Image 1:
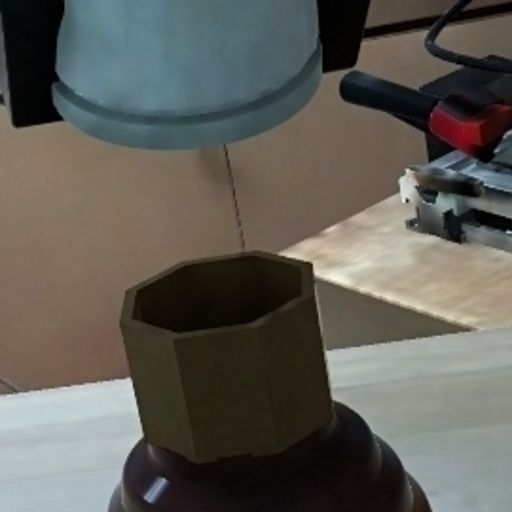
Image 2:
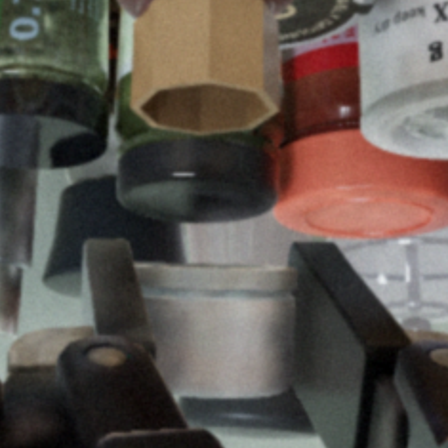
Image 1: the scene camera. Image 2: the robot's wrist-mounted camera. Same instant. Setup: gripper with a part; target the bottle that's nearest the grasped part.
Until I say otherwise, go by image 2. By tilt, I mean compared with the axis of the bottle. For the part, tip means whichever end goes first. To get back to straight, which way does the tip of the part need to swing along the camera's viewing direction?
Away from the camera
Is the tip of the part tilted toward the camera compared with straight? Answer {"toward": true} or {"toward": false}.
{"toward": true}
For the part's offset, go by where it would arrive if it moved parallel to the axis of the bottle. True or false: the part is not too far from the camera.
False
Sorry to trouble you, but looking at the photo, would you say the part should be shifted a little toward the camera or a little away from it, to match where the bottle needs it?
toward
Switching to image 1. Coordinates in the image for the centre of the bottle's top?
[217, 292]
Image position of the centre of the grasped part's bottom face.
[185, 79]
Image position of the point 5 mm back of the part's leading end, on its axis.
[182, 39]
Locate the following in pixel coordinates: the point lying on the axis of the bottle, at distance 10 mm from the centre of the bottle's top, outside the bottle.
[203, 214]
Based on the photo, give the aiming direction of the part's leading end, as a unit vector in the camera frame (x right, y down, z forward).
[0.10, 0.78, 0.62]
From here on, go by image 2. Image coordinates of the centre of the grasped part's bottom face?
[203, 265]
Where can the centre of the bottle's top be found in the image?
[204, 109]
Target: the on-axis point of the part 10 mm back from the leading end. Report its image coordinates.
[202, 327]
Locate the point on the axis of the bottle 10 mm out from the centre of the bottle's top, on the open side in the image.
[203, 165]
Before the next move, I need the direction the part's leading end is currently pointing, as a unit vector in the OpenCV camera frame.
[0.02, -1.00, 0.07]
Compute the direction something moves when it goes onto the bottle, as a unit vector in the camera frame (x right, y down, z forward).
[0.08, -0.94, 0.32]
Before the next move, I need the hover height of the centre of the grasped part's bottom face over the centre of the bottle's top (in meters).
0.0266
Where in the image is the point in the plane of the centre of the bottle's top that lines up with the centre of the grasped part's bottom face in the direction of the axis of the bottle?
[204, 113]
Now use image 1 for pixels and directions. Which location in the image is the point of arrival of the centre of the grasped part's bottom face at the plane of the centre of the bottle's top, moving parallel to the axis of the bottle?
[225, 297]
